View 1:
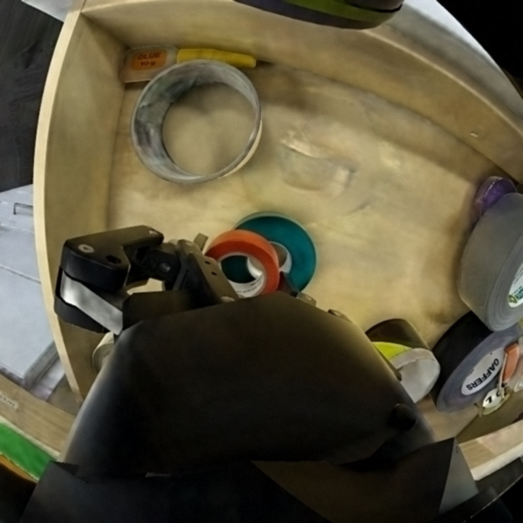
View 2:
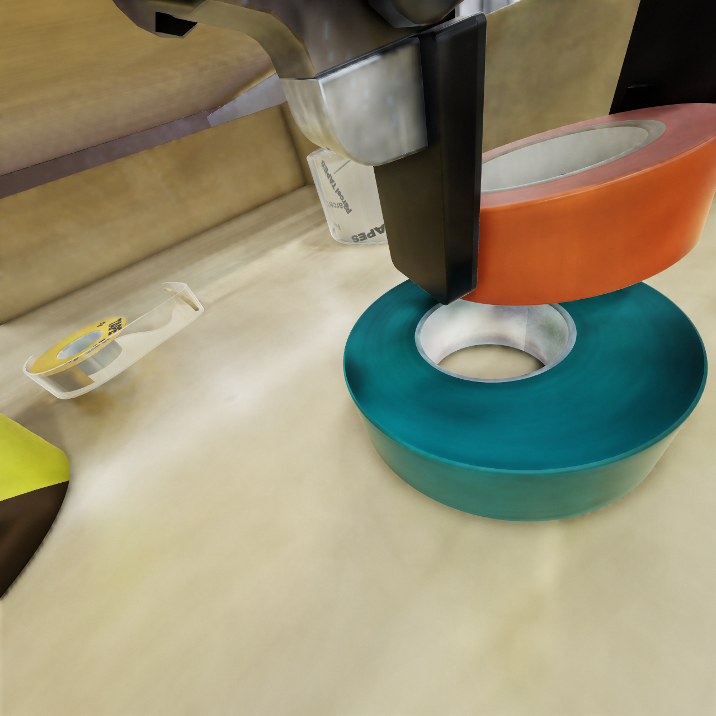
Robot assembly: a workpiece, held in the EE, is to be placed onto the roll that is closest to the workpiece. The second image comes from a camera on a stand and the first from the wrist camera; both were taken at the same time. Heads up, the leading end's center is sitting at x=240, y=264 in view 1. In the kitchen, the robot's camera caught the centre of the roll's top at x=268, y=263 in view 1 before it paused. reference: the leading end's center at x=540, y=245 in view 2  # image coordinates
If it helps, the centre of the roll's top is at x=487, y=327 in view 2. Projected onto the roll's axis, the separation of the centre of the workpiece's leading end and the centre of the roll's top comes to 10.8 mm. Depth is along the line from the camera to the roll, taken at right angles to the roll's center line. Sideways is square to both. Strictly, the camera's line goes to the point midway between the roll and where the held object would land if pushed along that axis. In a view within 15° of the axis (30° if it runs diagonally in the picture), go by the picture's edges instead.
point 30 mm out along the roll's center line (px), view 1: x=269, y=281
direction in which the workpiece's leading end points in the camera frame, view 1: [0.01, -0.46, 0.89]
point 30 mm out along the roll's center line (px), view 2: x=488, y=191
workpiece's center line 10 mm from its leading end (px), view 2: x=540, y=201
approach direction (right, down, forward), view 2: [0.26, 0.73, 0.63]
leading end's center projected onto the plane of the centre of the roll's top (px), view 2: x=535, y=285
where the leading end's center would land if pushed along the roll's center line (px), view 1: x=242, y=258

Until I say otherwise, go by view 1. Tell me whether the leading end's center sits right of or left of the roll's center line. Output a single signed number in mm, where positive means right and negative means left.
-20.2

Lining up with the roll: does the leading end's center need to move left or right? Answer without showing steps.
right

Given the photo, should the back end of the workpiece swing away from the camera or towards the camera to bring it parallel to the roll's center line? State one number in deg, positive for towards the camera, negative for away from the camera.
5.3

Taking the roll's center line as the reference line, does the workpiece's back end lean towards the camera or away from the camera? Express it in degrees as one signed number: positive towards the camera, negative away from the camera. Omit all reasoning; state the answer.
-5.3

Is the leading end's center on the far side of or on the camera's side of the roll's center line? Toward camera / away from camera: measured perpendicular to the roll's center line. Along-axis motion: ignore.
camera's side

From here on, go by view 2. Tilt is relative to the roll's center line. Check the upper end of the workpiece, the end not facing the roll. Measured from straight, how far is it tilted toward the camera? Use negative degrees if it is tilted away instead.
-1.7°

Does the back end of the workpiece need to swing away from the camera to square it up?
No
